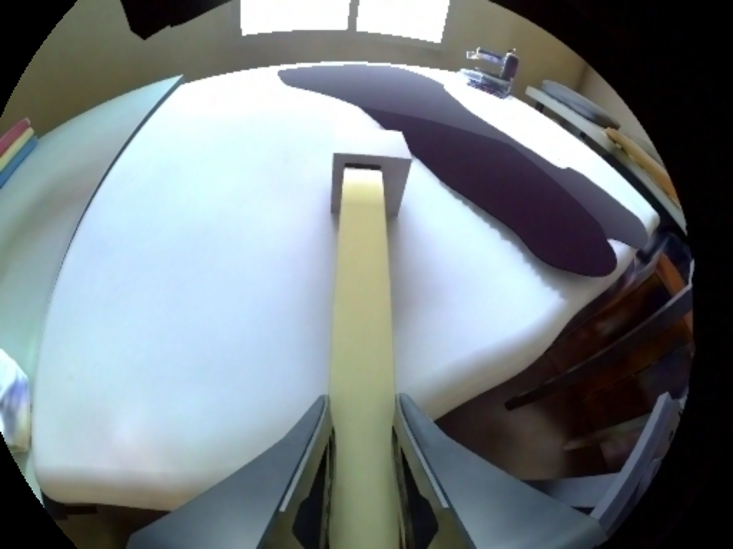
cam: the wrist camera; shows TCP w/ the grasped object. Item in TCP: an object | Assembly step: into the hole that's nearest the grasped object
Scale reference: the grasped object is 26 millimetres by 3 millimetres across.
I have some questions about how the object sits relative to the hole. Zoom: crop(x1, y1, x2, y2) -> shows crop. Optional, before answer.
crop(280, 100, 430, 250)
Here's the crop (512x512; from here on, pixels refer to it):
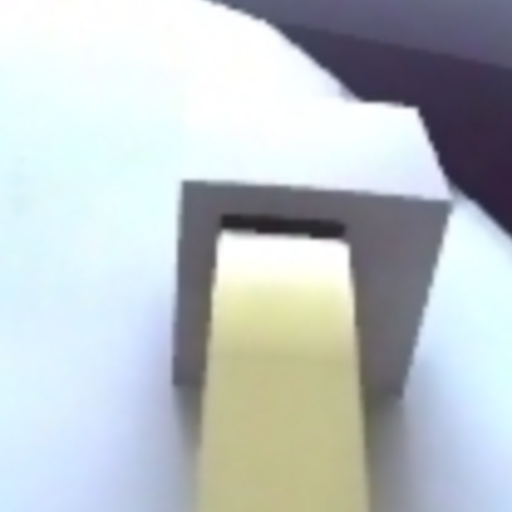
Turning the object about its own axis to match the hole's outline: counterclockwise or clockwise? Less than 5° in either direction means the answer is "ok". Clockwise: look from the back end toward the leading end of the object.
ok
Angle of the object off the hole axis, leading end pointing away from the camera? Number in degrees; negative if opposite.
-1
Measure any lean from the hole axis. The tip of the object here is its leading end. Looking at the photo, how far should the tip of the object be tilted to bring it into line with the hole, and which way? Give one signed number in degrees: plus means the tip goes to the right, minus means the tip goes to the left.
-3°
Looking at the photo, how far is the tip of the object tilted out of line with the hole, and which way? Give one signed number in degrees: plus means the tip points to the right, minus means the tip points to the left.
3°
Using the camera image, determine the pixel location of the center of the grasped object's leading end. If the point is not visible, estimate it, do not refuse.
(283, 241)
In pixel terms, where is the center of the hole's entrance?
(282, 226)
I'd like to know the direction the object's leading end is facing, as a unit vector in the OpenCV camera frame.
[0.00, -0.82, 0.58]
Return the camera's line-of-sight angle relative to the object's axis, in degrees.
33°
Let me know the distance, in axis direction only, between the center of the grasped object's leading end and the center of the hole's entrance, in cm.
1.22 cm
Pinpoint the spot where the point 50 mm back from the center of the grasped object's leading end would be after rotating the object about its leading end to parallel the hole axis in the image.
(299, 402)
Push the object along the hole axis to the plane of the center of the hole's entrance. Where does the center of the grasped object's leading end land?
(281, 212)
